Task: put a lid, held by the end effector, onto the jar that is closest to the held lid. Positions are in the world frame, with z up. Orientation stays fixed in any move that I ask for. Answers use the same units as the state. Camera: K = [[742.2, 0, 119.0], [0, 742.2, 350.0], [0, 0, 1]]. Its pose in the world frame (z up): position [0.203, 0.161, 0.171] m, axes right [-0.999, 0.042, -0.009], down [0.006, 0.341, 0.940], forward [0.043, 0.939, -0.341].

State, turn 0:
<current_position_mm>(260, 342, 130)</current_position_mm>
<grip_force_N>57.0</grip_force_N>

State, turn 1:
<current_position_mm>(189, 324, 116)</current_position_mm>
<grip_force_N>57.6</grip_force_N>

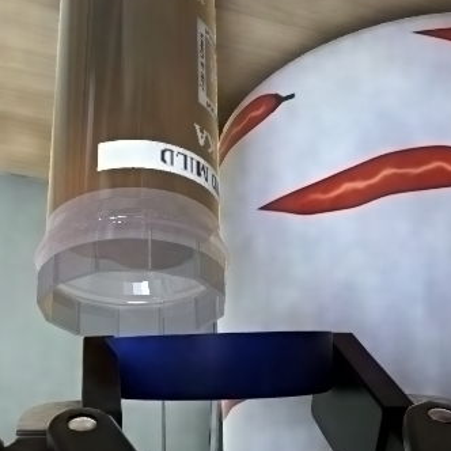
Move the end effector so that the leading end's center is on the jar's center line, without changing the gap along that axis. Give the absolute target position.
(208, 330, 116)
